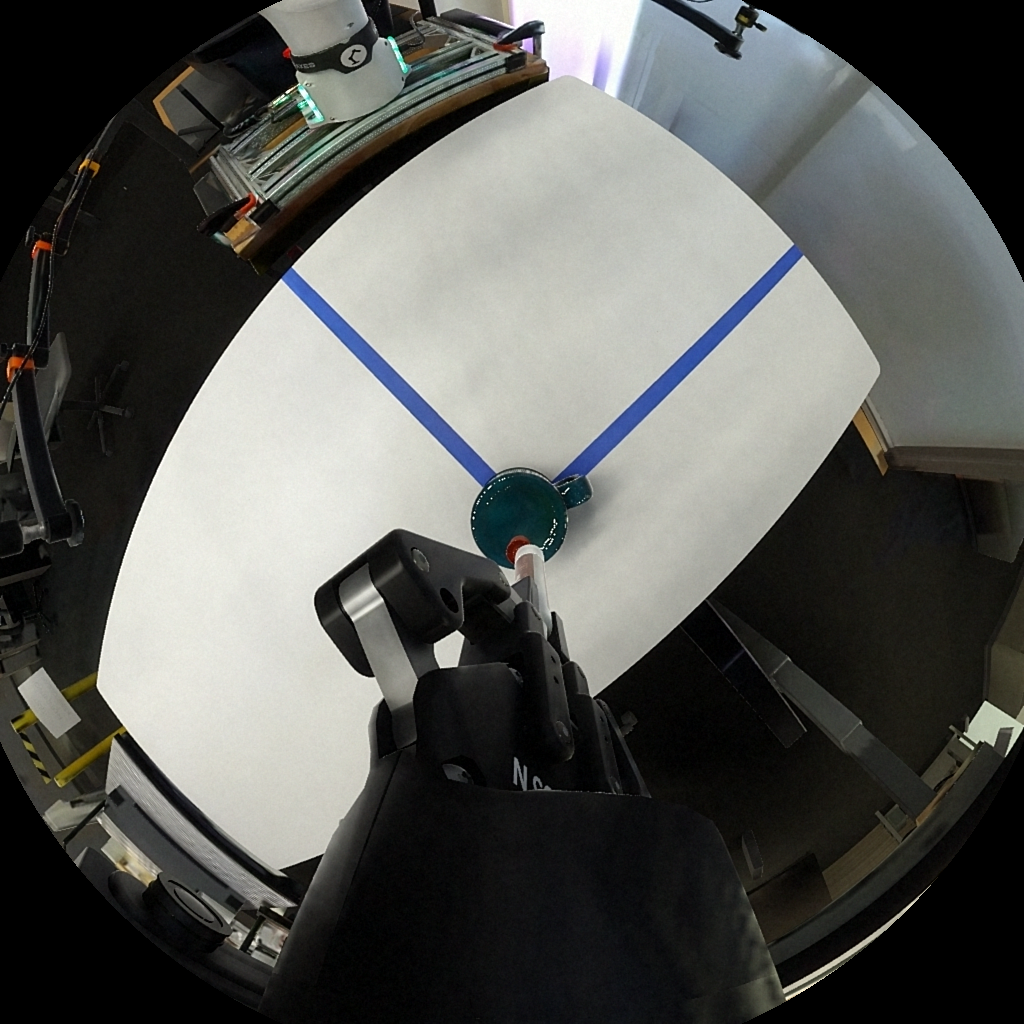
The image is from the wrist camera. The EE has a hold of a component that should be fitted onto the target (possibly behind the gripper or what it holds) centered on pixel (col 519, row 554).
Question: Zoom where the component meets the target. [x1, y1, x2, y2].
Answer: [460, 510, 560, 610]
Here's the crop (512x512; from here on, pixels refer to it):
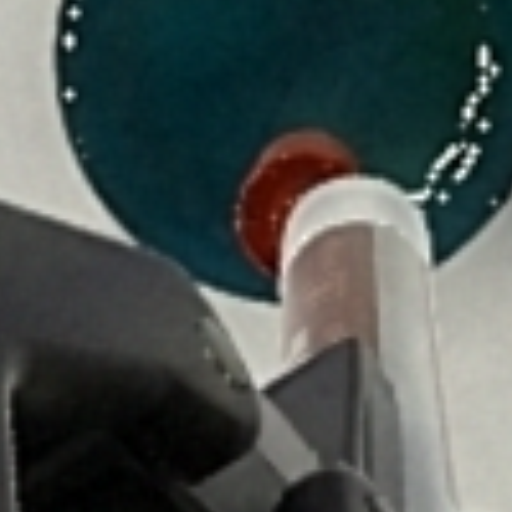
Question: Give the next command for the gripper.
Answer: Swing the component's back end 4° up in the image, pivoting on its leading end. Move the component 6 mm left and 1 mm down in the image. Then guide it straight on.
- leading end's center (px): (355, 244)
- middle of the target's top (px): (305, 228)
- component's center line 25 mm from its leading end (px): (358, 317)
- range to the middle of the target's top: 25.6 cm
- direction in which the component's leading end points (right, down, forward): [0.03, -0.21, 0.98]
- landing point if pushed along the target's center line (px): (354, 221)
